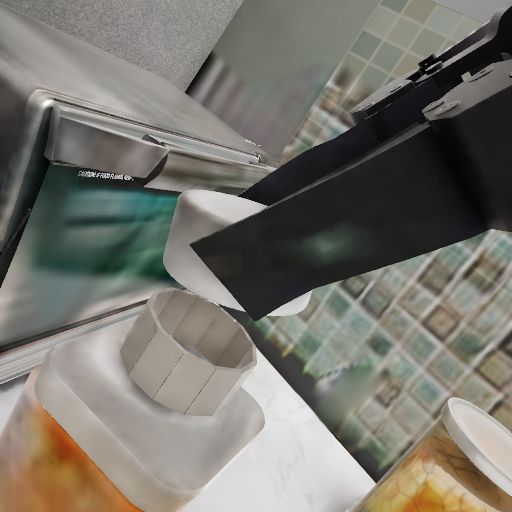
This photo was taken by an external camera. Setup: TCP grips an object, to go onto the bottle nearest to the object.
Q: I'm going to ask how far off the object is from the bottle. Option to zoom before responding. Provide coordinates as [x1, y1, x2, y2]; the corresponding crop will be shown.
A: [100, 210, 340, 450]
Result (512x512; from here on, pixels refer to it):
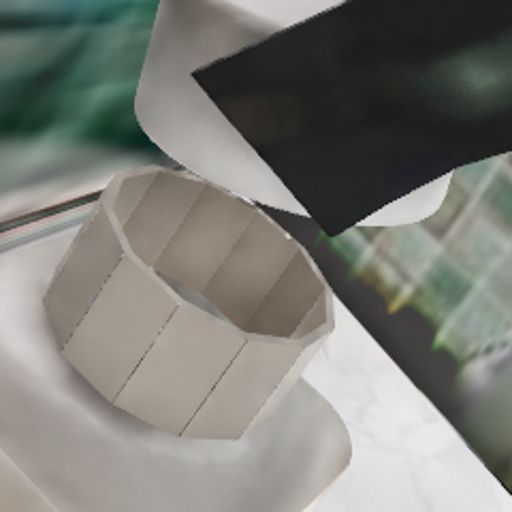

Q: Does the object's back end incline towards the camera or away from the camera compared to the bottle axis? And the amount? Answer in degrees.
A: 0°
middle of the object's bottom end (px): [288, 153]
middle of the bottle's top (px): [224, 250]
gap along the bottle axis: 17.0 mm
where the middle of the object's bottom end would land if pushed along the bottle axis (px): [223, 249]
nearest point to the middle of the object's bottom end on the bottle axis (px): [289, 154]
